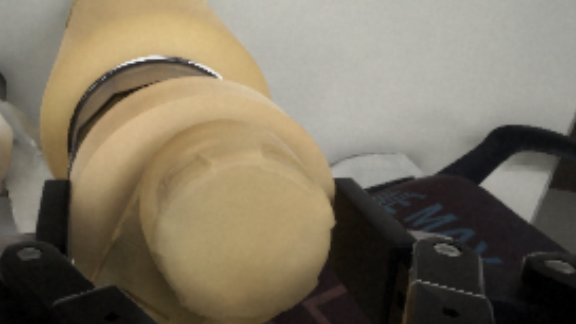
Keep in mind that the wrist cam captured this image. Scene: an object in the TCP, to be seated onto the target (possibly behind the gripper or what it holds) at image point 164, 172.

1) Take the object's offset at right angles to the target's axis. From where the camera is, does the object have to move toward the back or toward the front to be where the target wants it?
back
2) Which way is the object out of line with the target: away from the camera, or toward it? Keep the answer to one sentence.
It is out of line toward the camera.
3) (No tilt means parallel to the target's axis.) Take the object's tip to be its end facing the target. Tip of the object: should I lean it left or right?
Right.
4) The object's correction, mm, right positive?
-6 mm
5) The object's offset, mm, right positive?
6 mm
